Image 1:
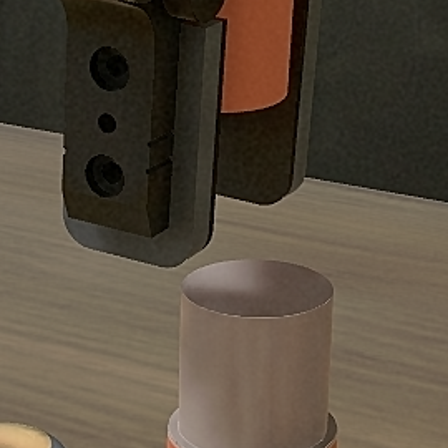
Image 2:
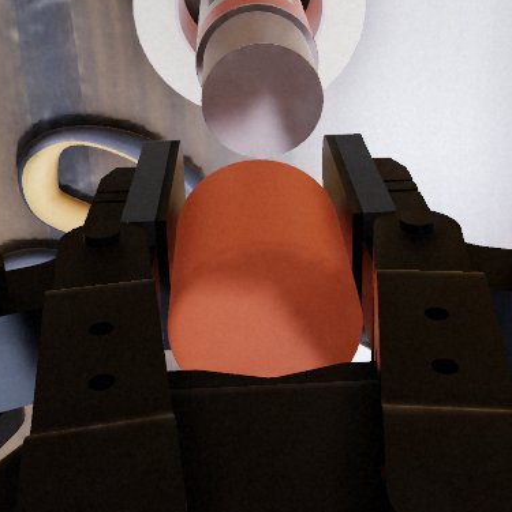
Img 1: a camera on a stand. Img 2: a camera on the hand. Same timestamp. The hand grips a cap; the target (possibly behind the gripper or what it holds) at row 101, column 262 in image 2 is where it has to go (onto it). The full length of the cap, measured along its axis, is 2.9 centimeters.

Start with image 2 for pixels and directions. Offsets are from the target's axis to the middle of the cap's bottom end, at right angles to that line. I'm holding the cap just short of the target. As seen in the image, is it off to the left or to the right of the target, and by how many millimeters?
To the left, 3.4 mm
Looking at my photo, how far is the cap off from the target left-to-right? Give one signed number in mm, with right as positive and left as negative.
-3.4 mm
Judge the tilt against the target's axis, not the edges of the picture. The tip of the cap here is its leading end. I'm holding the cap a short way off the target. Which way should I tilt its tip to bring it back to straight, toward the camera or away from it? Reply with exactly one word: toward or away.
toward
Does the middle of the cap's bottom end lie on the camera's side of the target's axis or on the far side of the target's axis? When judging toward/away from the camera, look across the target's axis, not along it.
far side
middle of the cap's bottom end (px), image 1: [200, 86]
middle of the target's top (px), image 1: [257, 286]
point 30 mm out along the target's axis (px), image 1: [263, 102]
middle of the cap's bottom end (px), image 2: [258, 233]
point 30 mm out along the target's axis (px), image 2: [271, 167]
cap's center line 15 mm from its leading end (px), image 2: [261, 280]
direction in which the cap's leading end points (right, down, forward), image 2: [-0.05, -0.34, 0.94]
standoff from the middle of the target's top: 30.0 mm
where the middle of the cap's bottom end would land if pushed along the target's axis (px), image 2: [251, 159]
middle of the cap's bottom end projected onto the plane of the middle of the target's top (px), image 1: [196, 267]
